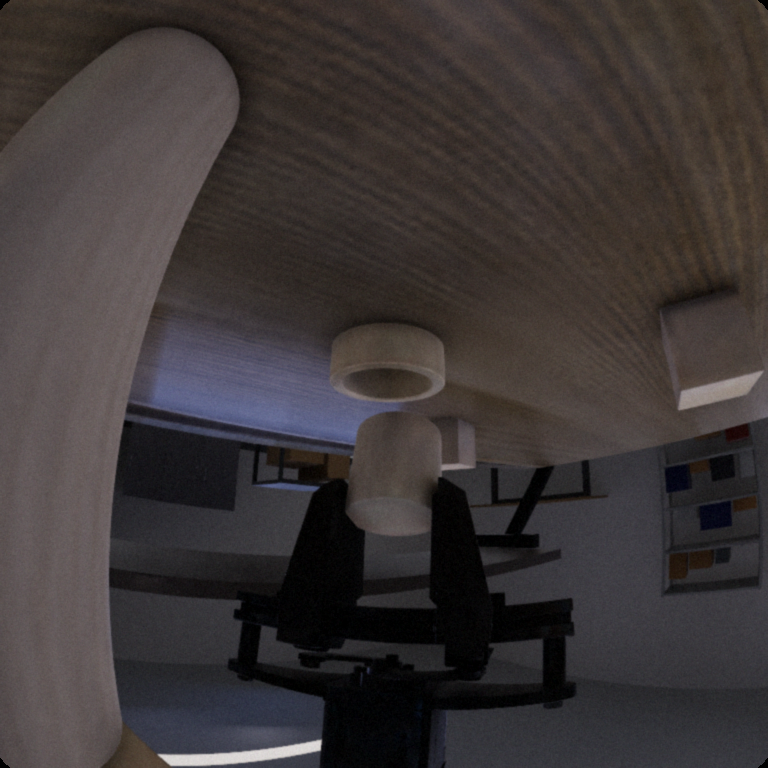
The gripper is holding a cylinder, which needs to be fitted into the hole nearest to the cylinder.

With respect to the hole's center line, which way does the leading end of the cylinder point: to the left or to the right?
Right

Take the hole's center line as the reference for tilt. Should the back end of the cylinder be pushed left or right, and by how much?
Right, 3.3°
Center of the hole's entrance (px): [387, 386]
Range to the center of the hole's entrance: 13.4 cm
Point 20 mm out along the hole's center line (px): [385, 440]
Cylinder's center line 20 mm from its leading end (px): [395, 488]

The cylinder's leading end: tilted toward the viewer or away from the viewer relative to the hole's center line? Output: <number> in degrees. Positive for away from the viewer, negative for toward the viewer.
24.1
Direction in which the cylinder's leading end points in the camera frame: [0.09, -0.72, 0.69]

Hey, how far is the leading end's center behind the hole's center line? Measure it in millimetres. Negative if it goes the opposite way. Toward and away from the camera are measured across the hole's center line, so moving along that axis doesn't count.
0.0
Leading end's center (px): [399, 437]
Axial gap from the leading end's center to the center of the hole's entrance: 19.0 mm
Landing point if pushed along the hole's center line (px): [399, 386]
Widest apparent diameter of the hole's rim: 90 px
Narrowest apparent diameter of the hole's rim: 31 px
